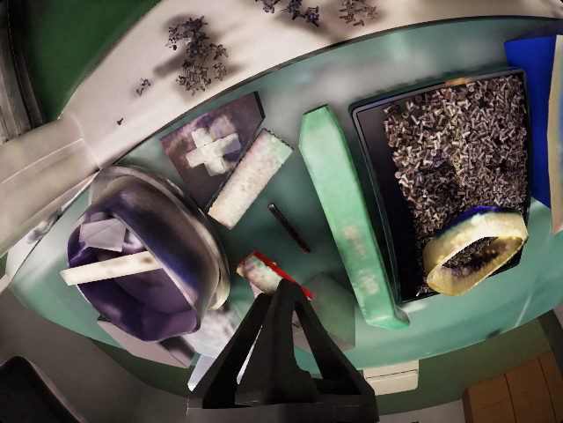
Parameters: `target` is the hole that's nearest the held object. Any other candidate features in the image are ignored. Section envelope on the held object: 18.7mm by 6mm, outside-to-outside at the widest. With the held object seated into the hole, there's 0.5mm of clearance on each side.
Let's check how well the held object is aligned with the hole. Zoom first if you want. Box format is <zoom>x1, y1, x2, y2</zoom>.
<zoom>230, 220, 370, 360</zoom>
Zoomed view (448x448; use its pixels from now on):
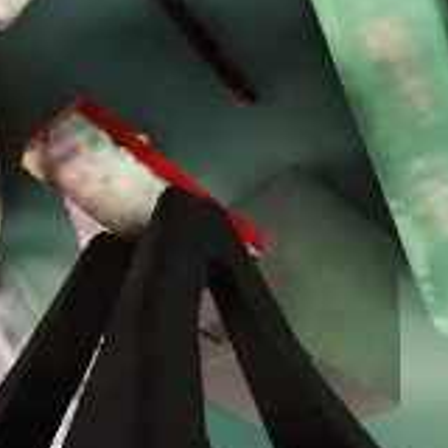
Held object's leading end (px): (230, 267)
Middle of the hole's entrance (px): (227, 328)
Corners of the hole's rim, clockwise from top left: (199, 329), (262, 298), (258, 326), (194, 355)
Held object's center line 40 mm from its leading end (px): (78, 151)
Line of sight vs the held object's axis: 60.3°
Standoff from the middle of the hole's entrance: 10.6 mm
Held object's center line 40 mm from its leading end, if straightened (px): (73, 157)
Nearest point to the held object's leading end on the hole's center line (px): (190, 305)
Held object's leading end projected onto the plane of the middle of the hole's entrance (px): (267, 291)
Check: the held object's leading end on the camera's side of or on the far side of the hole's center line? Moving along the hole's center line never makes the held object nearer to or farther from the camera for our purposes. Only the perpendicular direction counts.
Camera's side
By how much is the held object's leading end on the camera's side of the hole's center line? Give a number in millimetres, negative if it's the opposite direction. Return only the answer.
5.2
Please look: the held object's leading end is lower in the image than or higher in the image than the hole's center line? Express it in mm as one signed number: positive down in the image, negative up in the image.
-11.1
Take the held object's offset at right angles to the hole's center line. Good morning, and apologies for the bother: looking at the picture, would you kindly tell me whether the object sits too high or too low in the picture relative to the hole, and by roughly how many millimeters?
Too high, by 11.1 mm
